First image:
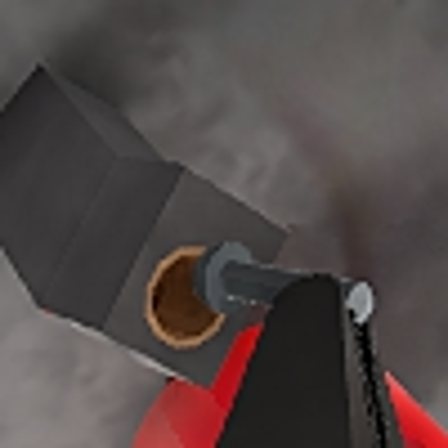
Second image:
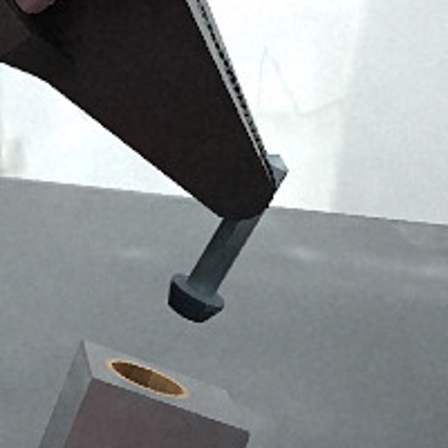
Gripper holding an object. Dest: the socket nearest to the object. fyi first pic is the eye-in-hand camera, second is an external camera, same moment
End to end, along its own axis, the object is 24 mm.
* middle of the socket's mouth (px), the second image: (147, 378)

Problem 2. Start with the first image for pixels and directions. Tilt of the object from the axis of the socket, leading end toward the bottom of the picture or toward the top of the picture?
down

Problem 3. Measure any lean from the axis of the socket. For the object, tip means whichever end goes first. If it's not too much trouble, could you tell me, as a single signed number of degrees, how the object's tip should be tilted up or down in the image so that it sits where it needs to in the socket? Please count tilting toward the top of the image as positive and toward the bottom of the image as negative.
+3°
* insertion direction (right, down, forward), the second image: [-0.38, 0.88, 0.27]
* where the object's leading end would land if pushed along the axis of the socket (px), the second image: (159, 374)

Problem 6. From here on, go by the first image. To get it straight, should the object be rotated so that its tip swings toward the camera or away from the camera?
Away from the camera

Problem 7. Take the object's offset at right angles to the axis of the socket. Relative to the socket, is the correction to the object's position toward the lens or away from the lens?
Away from the lens

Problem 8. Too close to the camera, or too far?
Too close.
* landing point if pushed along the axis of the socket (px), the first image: (169, 263)

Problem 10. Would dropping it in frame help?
Yes

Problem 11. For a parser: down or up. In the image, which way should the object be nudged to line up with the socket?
down
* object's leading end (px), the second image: (184, 314)
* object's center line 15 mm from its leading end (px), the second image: (243, 215)
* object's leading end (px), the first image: (206, 273)
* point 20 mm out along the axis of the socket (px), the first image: (282, 325)
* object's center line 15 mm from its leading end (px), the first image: (304, 293)
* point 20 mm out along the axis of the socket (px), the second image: (209, 231)
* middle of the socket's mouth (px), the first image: (188, 297)

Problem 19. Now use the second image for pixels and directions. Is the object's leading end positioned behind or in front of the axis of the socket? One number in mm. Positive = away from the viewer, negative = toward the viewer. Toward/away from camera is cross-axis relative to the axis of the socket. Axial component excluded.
4.6

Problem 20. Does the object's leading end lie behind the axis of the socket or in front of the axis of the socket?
behind
